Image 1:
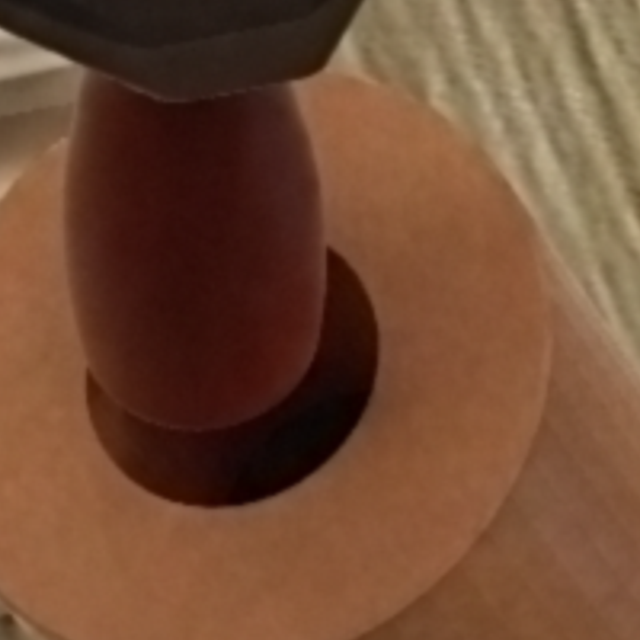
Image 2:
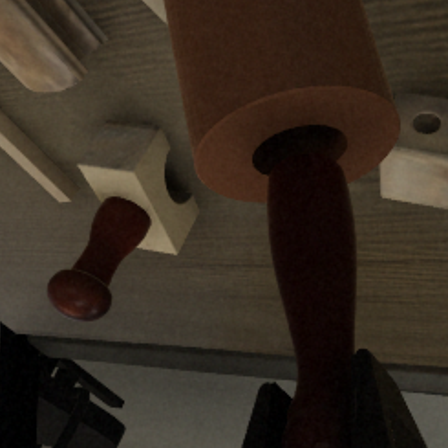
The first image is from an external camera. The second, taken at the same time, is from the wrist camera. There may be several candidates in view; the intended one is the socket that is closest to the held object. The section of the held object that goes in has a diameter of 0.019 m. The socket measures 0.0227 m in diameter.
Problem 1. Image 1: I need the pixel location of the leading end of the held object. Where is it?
(199, 328)
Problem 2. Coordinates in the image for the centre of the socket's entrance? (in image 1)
(231, 364)
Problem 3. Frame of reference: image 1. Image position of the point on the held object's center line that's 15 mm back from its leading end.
(194, 226)
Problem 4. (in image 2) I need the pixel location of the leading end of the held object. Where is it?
(306, 178)
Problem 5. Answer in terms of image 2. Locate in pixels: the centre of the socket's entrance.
(300, 152)
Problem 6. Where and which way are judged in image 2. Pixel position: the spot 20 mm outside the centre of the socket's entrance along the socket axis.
(319, 229)
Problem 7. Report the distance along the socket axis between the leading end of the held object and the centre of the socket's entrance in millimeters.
6.8 mm
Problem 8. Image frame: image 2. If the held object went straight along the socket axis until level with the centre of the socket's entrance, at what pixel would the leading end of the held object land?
(300, 153)
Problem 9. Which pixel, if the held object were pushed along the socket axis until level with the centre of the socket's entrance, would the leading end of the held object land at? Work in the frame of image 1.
(227, 363)
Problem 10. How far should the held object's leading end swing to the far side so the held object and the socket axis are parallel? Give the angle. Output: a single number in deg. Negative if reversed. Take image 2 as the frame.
-16
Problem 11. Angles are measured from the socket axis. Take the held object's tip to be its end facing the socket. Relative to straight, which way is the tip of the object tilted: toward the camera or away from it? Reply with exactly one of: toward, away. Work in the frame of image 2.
away
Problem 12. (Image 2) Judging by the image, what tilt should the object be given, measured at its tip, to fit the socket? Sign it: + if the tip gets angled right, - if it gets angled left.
-6°
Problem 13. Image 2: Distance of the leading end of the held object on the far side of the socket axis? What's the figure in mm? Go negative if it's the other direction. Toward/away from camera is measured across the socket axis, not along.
+0.4
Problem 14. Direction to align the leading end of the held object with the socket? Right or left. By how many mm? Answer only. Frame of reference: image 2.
right, 0.1 mm
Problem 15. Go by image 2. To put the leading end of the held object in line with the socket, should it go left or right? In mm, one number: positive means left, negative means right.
-0.1
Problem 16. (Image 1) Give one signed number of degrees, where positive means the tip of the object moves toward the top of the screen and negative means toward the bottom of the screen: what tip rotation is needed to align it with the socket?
6
